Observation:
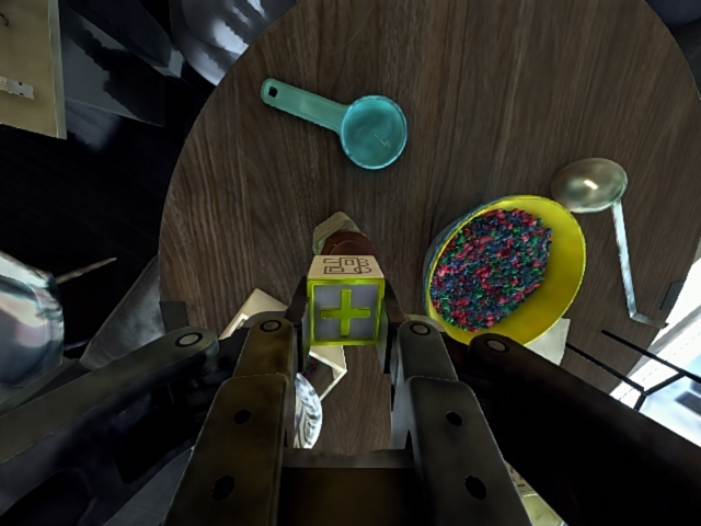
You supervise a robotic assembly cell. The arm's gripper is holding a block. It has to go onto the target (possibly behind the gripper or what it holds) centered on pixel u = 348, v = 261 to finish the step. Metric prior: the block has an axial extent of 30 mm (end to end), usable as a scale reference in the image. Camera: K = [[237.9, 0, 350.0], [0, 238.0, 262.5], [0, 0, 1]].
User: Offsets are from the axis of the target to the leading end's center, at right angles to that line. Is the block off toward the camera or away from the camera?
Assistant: toward the camera
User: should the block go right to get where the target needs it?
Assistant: yes
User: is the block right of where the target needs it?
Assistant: no
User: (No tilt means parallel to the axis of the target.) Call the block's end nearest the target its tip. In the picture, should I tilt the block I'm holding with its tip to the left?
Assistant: Yes
